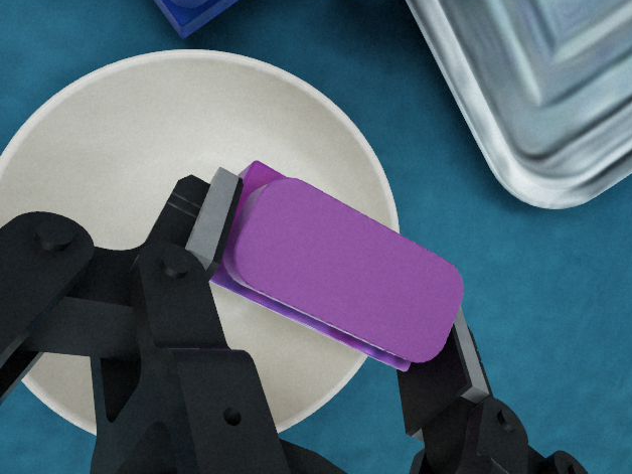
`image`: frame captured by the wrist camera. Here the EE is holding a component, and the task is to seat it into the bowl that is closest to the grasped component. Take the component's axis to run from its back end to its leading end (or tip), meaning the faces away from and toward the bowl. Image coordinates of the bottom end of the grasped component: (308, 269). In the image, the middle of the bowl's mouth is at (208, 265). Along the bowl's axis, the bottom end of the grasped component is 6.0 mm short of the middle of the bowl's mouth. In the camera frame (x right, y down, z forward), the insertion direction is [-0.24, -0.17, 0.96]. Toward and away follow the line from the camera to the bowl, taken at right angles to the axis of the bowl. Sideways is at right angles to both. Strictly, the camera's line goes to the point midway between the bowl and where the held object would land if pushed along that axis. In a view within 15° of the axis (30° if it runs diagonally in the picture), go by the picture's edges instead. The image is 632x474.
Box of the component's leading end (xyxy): [187, 172, 411, 359]

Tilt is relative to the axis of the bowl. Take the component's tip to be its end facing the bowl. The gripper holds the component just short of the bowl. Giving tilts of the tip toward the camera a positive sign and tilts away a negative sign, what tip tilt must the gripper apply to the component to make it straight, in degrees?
+8°

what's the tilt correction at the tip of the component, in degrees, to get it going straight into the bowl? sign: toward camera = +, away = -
+8°

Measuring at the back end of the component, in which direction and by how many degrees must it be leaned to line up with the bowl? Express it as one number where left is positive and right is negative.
+12°

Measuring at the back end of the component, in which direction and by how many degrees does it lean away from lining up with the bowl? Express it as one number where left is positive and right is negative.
-12°

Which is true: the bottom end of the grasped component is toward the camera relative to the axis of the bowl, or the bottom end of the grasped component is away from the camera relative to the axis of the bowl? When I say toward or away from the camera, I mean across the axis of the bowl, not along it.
Away

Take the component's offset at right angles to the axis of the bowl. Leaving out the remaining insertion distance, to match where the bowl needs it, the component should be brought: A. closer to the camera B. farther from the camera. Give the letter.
A
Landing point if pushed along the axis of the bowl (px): (304, 264)

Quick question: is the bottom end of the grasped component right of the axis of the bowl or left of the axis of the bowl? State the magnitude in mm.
25.3 mm right
